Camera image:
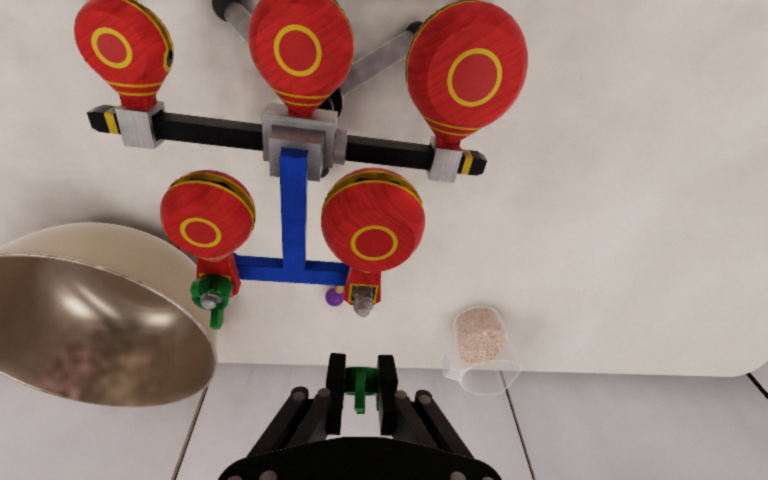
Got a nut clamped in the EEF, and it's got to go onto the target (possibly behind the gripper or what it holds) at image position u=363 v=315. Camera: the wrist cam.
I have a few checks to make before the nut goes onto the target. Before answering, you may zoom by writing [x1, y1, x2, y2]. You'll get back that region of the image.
[300, 300, 440, 440]
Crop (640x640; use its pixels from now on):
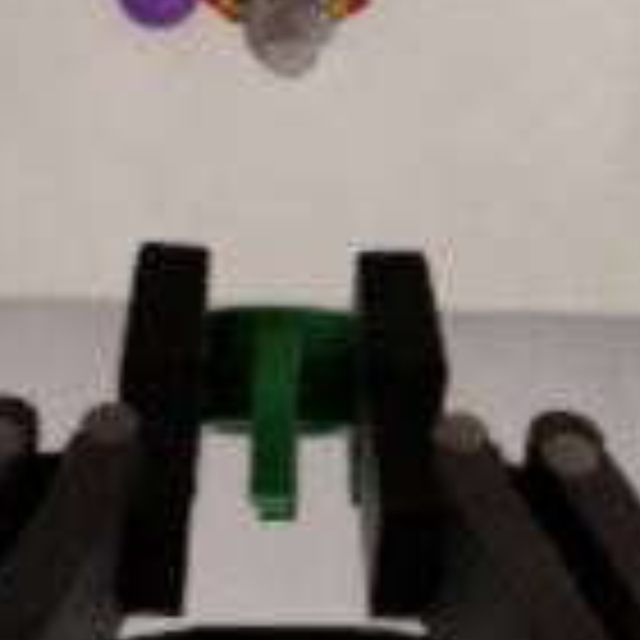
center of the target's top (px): (289, 68)
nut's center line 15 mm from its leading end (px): (275, 472)
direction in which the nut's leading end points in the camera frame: [0.01, -0.89, 0.46]
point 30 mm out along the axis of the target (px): (285, 293)
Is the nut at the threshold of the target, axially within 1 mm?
no
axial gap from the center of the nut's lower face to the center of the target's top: 31.5 mm
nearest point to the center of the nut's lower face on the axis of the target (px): (284, 306)
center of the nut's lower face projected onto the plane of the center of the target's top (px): (287, 79)
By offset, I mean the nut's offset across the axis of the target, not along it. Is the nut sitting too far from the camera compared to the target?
Yes
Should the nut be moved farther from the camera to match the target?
No
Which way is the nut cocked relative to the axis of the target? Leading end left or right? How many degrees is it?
right, 1°
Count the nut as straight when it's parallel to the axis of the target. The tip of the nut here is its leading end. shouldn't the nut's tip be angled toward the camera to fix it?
no
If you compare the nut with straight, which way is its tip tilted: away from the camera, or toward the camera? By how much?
Toward the camera, 24 degrees
